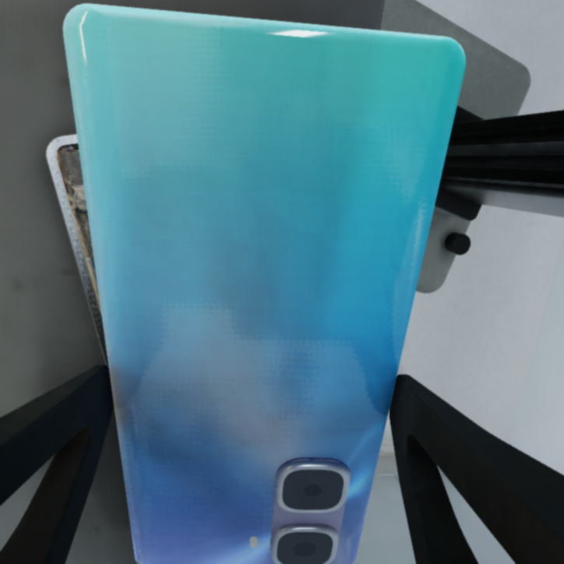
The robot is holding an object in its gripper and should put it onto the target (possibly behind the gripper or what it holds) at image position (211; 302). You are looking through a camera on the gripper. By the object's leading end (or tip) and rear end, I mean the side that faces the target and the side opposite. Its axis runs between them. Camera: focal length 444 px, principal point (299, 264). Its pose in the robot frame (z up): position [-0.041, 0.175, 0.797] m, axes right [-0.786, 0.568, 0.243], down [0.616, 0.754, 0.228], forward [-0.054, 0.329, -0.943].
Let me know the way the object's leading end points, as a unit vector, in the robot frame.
[-0.29, -0.06, -0.96]
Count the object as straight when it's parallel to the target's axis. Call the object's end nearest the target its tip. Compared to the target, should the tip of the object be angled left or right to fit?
Left.
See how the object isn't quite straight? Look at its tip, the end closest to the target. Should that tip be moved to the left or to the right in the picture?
Left
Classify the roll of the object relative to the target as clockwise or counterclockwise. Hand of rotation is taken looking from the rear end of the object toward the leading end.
Clockwise
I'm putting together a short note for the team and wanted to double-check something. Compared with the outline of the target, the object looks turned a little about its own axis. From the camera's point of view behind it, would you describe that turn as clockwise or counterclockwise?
Clockwise
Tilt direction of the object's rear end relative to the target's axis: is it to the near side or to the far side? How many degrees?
10 degrees to the far side
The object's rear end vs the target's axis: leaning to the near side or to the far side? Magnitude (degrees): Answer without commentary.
10 degrees to the far side
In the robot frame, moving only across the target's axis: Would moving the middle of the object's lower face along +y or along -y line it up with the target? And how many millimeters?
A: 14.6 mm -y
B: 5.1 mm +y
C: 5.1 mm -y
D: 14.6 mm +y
A
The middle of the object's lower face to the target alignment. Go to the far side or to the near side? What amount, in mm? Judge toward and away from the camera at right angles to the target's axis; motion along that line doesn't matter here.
13.1 mm to the near side
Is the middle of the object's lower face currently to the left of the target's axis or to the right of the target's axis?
Right
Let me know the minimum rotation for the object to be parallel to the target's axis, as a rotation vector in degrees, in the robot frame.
[4, -17, 0]
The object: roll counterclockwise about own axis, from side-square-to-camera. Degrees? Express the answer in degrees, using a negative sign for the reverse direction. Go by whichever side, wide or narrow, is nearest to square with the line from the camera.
1
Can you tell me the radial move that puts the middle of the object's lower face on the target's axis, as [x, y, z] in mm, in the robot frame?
[0.5, -14.6, 0.0]
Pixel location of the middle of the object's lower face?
(255, 378)
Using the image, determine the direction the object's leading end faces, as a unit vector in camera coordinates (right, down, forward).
[-0.04, -0.44, 0.90]
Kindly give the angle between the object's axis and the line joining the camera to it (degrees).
41
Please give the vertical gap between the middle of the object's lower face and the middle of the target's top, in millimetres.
29.8
